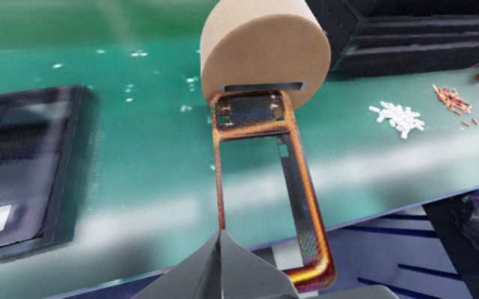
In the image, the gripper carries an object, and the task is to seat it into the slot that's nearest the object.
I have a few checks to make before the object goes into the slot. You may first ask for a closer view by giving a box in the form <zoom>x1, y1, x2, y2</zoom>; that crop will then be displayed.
<zoom>180, 49, 430, 299</zoom>
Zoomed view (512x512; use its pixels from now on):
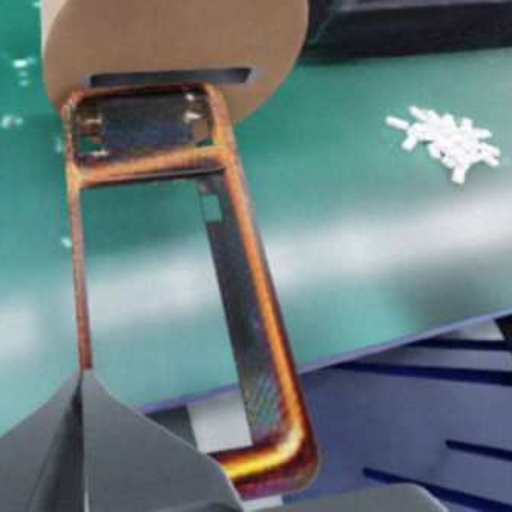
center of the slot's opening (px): (171, 79)
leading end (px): (140, 89)
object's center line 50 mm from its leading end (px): (156, 179)
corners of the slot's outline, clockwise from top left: (89, 74), (253, 67), (244, 83), (90, 91)
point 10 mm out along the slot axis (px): (175, 94)
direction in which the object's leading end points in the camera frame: [-0.12, -0.93, 0.34]
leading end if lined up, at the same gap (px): (171, 79)
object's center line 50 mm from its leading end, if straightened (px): (158, 174)
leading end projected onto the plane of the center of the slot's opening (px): (140, 89)

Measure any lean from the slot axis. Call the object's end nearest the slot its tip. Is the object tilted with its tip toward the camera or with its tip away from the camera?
It's tilted 5° with its tip toward the camera.

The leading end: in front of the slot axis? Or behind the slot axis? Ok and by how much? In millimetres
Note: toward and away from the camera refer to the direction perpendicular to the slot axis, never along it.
behind, 0.5 mm

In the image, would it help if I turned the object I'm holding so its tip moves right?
No

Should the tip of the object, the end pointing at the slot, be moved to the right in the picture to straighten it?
No
